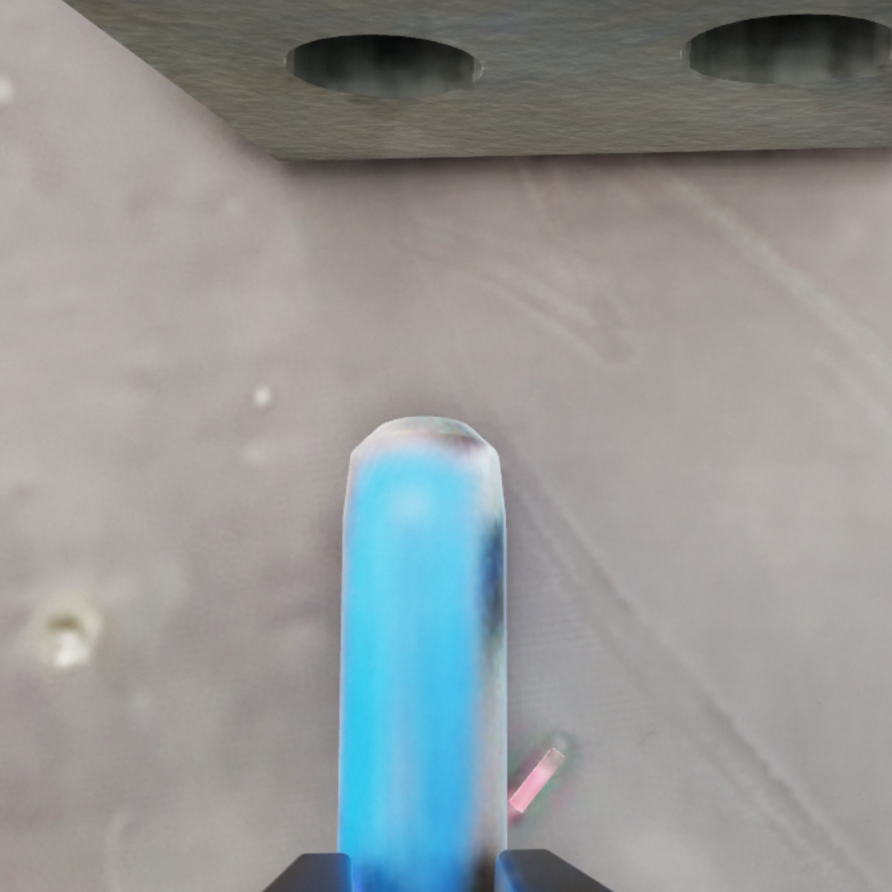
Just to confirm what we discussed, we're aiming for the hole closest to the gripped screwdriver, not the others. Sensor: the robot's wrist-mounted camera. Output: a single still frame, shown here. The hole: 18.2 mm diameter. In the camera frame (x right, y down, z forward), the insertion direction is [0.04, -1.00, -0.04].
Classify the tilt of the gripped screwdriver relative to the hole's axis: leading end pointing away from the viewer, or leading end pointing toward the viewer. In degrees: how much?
17 degrees away
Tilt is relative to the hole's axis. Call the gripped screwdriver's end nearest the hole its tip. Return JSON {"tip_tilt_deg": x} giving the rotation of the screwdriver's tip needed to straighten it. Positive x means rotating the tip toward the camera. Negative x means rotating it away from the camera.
{"tip_tilt_deg": 17}
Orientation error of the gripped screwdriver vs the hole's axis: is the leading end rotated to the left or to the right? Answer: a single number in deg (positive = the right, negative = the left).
-1
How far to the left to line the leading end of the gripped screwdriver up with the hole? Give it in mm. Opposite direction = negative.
5
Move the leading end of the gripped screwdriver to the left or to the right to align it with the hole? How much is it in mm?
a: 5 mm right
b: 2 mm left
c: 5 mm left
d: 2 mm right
c
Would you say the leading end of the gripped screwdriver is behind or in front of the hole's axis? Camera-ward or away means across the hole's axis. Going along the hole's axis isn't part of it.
In front
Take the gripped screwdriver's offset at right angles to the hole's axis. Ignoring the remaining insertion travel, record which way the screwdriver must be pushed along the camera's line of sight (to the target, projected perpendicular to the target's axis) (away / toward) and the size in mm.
Away, 2 mm
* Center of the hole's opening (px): (383, 68)
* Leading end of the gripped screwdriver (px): (424, 427)
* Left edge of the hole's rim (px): (283, 64)
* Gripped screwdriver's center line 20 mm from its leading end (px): (423, 641)
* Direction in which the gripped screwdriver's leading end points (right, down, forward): [0.01, -0.97, 0.26]
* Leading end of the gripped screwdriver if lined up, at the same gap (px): (370, 425)
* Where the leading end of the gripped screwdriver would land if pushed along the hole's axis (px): (438, 64)
